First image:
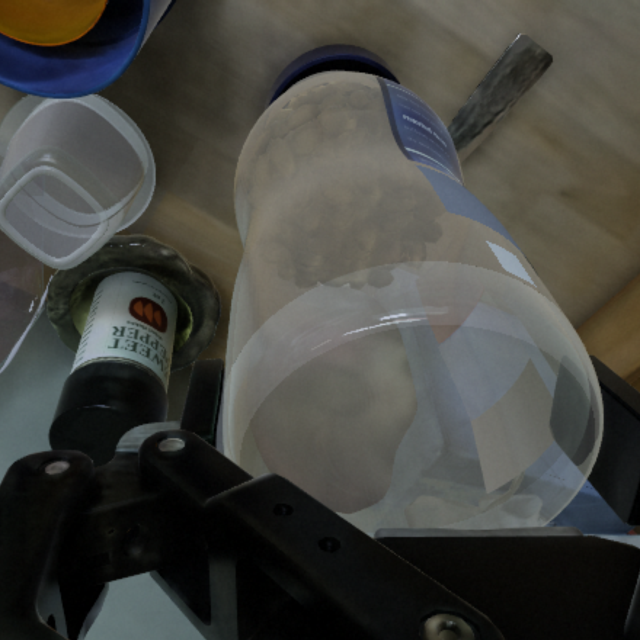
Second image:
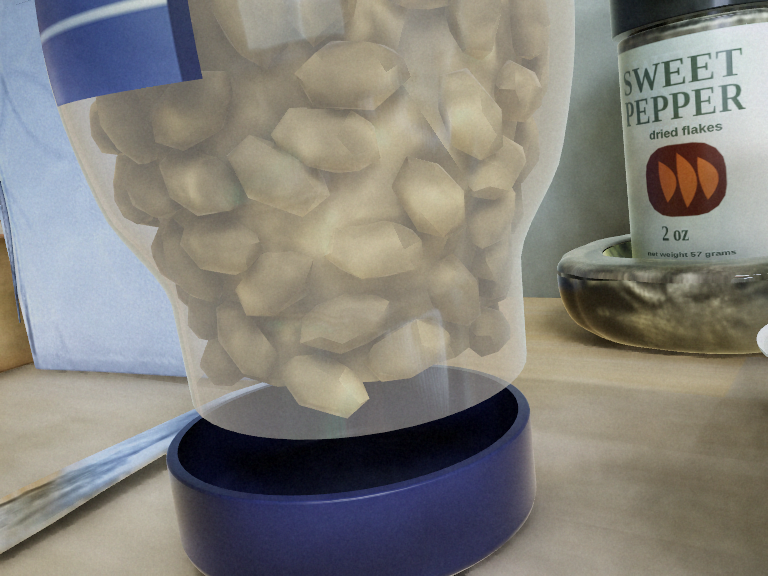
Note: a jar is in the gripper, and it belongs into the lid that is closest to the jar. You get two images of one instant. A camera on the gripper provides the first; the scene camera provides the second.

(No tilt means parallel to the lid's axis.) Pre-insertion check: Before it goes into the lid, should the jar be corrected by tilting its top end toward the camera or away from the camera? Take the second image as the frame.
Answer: Its top end should be tilted 3° away from the camera.
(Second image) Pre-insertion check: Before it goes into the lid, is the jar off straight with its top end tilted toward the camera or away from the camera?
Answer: Its top end is tilted 3° toward the camera.
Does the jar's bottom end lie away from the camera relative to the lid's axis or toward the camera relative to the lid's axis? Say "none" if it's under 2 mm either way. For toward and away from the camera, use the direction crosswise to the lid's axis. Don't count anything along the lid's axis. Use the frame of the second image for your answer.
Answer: none
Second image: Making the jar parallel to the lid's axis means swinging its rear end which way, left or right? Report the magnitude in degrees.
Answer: 0 degrees
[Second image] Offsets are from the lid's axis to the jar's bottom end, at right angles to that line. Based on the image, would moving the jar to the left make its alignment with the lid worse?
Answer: No
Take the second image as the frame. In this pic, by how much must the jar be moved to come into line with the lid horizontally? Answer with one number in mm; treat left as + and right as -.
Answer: +3.1 mm
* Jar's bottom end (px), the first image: [331, 142]
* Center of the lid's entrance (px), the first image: [336, 130]
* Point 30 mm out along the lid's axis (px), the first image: [342, 158]
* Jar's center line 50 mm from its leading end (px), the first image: [342, 188]
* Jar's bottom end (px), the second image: [359, 366]
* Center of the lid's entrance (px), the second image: [349, 416]
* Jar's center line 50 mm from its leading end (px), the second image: [322, 89]
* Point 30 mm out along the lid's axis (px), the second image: [328, 257]
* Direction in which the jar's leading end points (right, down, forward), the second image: [0.12, 0.97, 0.22]
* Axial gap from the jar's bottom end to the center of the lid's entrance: 8.9 mm
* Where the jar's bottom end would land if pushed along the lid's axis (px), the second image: [365, 411]
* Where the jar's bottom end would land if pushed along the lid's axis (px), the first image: [329, 134]
